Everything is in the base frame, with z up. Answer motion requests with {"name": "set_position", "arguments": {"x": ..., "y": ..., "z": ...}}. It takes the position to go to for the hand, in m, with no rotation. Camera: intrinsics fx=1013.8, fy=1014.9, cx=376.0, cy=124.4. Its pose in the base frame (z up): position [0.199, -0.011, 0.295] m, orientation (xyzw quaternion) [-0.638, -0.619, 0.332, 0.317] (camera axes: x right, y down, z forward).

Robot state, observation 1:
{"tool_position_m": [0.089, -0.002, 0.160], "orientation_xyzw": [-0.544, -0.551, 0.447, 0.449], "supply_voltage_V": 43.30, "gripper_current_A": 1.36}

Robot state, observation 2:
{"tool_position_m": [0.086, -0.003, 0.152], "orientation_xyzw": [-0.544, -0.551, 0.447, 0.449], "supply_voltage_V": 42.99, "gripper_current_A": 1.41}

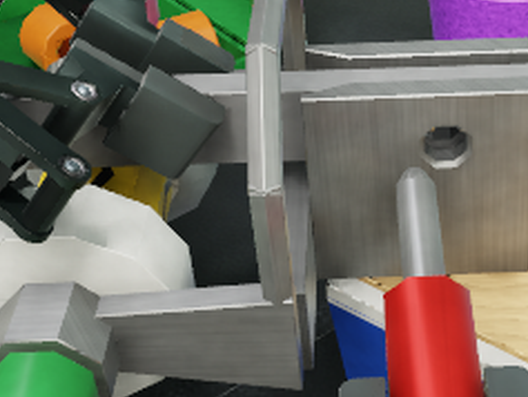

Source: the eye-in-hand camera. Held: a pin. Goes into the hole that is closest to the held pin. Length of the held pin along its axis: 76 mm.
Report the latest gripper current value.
1.41 A
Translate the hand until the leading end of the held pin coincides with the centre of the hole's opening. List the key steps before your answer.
Now at [0.086, -0.003, 0.152]
Move by [-0.005, 0.007, 0.003]
x: 0.086 - 0.005 = 0.081
y: -0.003 + 0.007 = 0.004
z: 0.152 + 0.003 = 0.155
Final answer: {"name": "set_position", "arguments": {"x": 0.081, "y": 0.004, "z": 0.155}}
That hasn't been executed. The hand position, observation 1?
[0.089, -0.002, 0.160]
